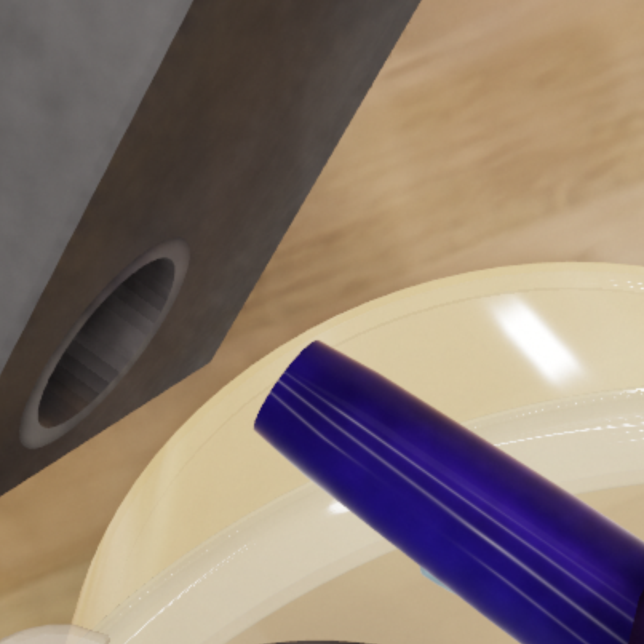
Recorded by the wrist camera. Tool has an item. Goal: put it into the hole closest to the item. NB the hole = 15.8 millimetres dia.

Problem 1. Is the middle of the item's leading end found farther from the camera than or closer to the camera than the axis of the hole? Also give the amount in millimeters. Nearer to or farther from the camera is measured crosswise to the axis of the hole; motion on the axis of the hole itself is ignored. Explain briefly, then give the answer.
Leading end at [287, 385], hole at [109, 342]
Gap along the axis ≈ 11.5 mm
Pushed straight in, it lands at [179, 309]
Its miss has a component of 35.9 px farther from the camera
Scale that way ≈ 3.25 px/mm
Offset = 35.9 / 3.25 = 11.0 mm
=> 11.0 mm farther
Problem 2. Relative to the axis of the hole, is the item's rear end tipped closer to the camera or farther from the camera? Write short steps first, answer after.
If it were straight, the item would be seen about 82° from end-on
It's seen about 79° from end-on
Its rear end leans 82 - 79 = 3° closer to the camera, so its leading end points farther from the camera
=> closer
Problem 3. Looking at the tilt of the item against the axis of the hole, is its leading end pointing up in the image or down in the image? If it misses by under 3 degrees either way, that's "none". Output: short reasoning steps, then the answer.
Leading end at [287, 385]
30 mm back along its center line: [582, 593]
If it were straight, that would be at [580, 593]
The difference has a component of 1.3 px up in the image
At about 12.31 px/mm, that's 1.3 / 12.31 = 0.1 mm
Its rear end leans asin(0.1 / 30) = 0° that way
=> none
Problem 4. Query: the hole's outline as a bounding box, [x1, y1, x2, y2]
[37, 258, 174, 427]
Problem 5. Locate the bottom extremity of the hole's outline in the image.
[44, 427]
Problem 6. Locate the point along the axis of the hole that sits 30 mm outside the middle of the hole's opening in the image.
[429, 573]
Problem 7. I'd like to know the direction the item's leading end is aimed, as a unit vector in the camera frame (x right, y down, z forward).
[-0.82, -0.55, 0.15]
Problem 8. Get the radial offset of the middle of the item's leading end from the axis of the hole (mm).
12.3
